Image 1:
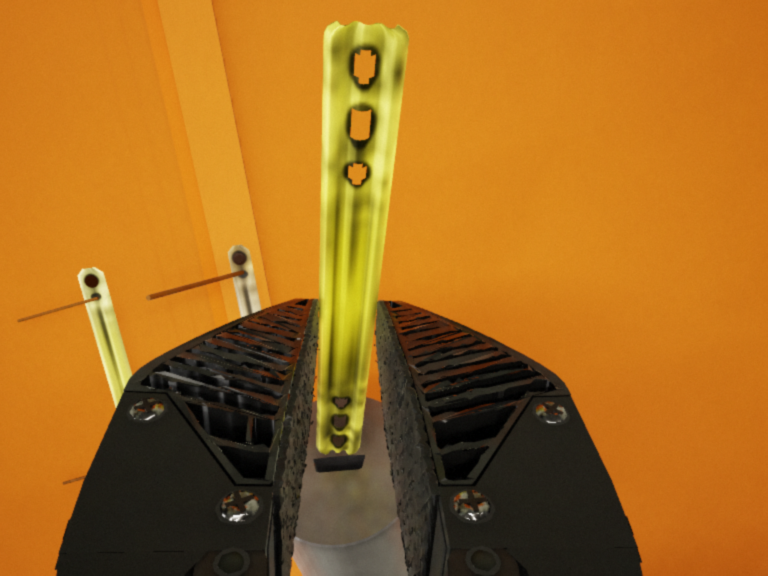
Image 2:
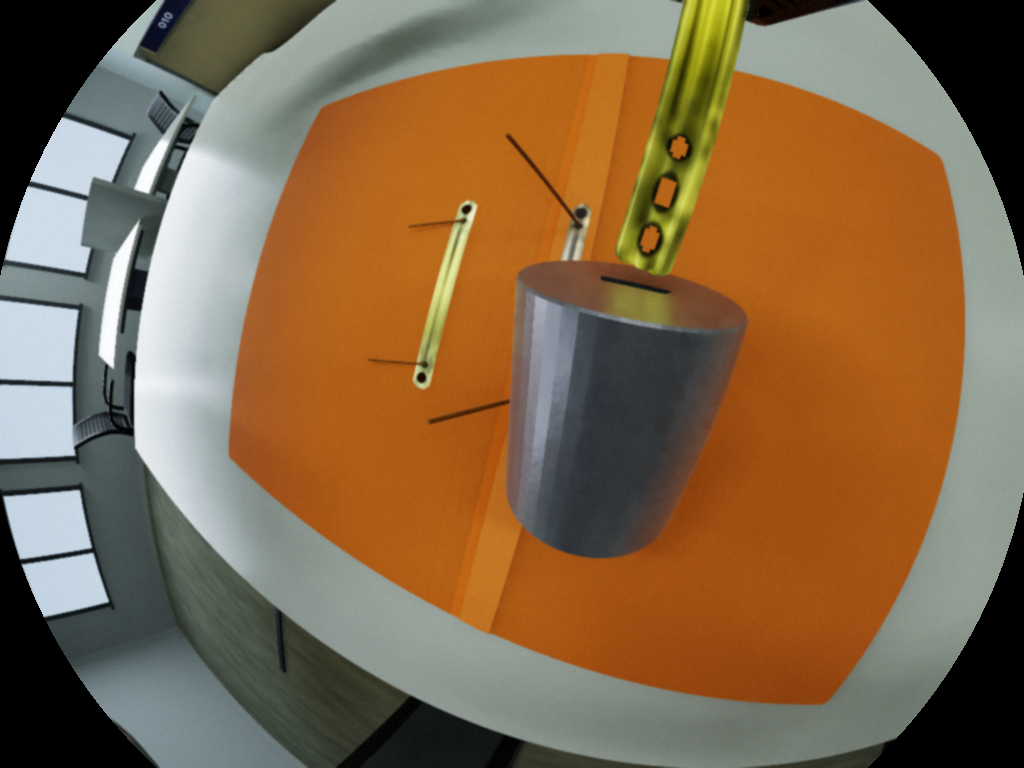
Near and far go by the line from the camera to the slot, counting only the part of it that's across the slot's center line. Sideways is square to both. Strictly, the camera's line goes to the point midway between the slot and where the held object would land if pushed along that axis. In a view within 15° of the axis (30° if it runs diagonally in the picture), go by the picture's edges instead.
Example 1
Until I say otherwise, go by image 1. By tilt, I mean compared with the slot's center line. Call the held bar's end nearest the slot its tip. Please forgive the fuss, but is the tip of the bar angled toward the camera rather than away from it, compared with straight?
No

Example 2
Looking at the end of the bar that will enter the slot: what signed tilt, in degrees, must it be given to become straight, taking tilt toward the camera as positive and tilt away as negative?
4°

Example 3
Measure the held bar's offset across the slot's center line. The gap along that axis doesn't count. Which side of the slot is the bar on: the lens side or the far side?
the far side

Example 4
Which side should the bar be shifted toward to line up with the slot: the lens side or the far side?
the lens side

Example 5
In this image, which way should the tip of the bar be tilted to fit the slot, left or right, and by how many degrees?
Right, 10 degrees

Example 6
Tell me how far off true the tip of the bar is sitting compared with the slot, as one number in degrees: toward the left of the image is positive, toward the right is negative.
10°

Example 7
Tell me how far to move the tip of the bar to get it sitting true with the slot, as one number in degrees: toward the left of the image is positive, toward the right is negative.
-10°

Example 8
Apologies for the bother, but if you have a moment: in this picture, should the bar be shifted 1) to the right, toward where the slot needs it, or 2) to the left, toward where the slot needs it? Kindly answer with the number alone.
2
